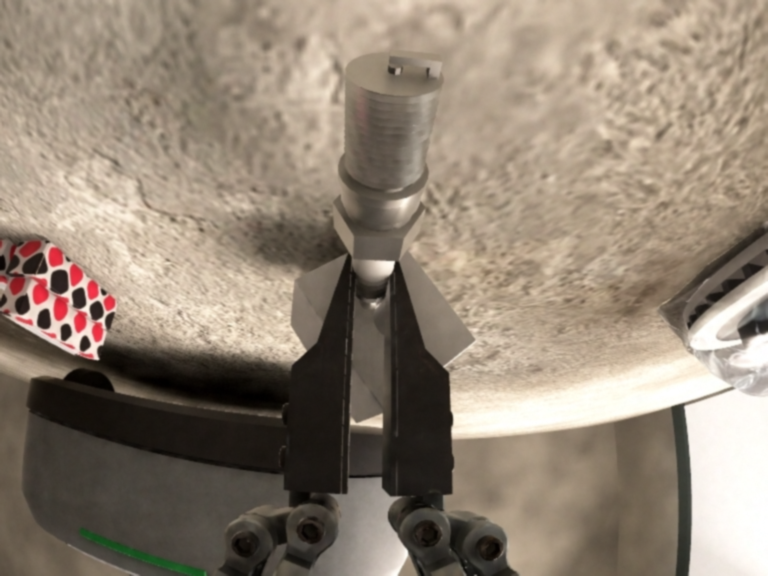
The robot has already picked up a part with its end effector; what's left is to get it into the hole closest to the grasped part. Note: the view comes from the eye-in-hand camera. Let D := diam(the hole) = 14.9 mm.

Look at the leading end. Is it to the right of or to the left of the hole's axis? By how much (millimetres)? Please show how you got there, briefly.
Leading end at [369, 301], hole at [393, 318]
Gap along the axis ≈ 15.8 mm
Pushed straight in, it lands at [358, 320]
Its miss has a component of 35.6 px to the left
Scale that way ≈ 2.81 px/mm
Offset = 35.6 / 2.81 = 12.7 mm
Final answer: left, 12.7 mm

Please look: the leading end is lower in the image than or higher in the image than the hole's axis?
lower

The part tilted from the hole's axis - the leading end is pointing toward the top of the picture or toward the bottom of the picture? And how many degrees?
down, 1 degree

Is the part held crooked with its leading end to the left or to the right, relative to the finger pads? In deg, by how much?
right, 1 degree

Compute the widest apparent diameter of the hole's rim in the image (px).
43 px

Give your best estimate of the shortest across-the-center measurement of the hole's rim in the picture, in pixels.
38 px

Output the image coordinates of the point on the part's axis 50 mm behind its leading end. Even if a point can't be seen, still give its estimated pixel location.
[381, 183]

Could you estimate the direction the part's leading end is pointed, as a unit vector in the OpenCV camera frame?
[-0.08, 0.47, 0.88]

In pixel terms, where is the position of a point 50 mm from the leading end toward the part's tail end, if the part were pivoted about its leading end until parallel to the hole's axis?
[431, 194]

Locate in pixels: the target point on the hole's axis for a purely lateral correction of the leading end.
[408, 300]
